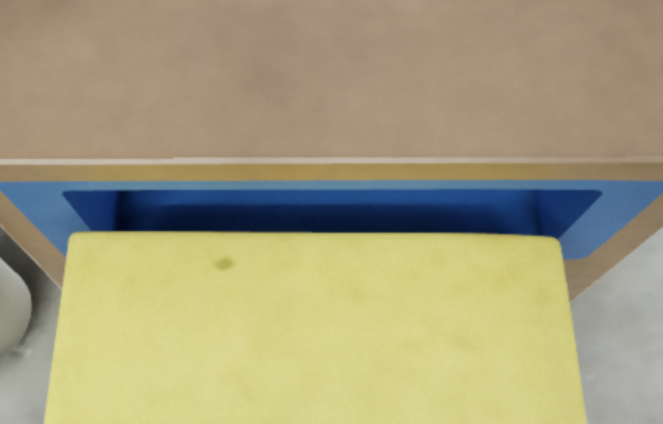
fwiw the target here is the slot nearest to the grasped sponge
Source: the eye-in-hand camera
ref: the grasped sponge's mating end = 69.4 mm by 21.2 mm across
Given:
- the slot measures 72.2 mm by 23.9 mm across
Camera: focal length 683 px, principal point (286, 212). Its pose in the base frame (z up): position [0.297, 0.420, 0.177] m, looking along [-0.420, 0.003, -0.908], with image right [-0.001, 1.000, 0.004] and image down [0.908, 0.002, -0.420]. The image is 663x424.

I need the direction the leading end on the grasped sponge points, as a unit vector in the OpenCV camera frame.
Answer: [0.01, -0.92, 0.40]
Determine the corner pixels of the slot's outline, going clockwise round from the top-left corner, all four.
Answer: (60, 190), (607, 188), (545, 254), (105, 255)
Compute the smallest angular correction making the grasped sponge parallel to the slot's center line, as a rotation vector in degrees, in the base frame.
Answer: [0, -1, 0]
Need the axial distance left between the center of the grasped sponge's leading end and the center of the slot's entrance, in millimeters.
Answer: 2.1
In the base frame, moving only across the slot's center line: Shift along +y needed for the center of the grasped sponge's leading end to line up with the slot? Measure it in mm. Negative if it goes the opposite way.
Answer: 2.2
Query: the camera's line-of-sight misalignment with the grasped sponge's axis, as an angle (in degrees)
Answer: 70.0
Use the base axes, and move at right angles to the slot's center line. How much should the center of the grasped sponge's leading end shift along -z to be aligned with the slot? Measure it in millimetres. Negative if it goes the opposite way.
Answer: -6.1
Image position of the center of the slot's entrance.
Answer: (328, 226)
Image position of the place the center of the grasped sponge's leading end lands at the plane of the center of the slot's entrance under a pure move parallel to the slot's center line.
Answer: (311, 241)
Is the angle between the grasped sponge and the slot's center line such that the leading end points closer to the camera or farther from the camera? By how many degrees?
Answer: 1.3 degrees closer
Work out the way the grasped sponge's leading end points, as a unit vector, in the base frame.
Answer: [-1.00, 0.01, 0.02]
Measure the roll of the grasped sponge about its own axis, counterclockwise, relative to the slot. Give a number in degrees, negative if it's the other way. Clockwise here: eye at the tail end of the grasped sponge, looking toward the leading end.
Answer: 0.5
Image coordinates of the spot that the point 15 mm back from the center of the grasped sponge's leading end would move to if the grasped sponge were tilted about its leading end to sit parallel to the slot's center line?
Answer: (313, 351)
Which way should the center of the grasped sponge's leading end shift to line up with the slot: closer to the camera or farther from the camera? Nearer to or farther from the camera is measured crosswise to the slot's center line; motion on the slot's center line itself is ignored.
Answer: closer
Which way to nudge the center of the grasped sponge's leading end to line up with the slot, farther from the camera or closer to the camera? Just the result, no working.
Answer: closer
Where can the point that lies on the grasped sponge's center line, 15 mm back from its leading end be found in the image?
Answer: (312, 351)
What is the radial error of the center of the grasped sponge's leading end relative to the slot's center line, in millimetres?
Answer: 6.5
